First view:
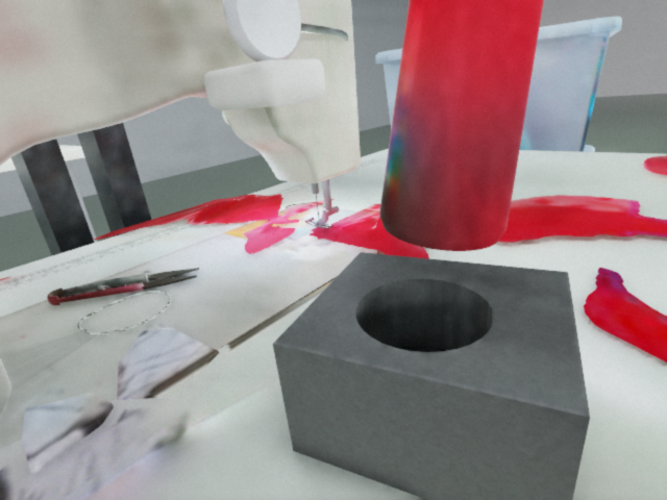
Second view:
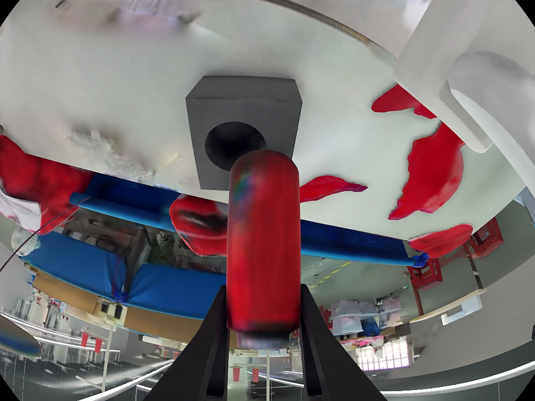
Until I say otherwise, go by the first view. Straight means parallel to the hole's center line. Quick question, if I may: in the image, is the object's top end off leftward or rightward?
It is off 7° rightward.
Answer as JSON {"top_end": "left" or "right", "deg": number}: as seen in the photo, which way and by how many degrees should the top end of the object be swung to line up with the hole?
{"top_end": "left", "deg": 7}
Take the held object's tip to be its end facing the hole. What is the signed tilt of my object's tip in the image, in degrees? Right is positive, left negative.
-7°
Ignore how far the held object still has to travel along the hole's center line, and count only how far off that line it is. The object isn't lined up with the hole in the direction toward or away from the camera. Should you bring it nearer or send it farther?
Nearer
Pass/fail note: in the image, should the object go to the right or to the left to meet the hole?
To the left
